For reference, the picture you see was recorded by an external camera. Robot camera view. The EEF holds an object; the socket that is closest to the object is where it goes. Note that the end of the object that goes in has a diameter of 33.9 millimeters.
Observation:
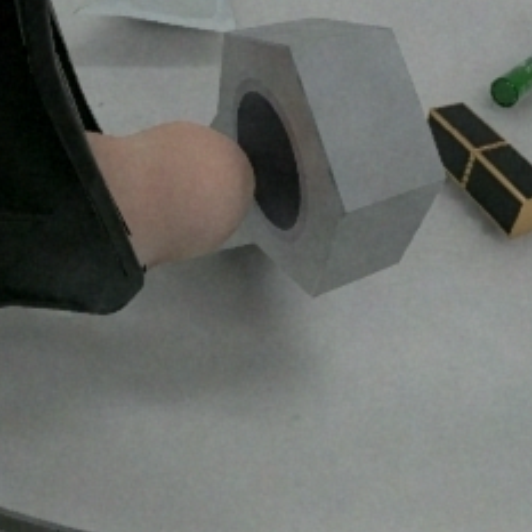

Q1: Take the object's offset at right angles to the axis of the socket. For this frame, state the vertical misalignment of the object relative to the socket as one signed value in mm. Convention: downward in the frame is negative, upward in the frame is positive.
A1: -1 mm
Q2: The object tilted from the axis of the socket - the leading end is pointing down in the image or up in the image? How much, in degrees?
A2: 1° down
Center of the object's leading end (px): (251, 170)
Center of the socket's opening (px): (265, 161)
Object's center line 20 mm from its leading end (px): (178, 190)
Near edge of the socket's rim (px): (294, 153)
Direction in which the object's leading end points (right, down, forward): [0.90, -0.25, 0.37]
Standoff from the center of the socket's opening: 4 mm
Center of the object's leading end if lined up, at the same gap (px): (252, 165)
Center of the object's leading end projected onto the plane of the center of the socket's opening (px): (265, 167)
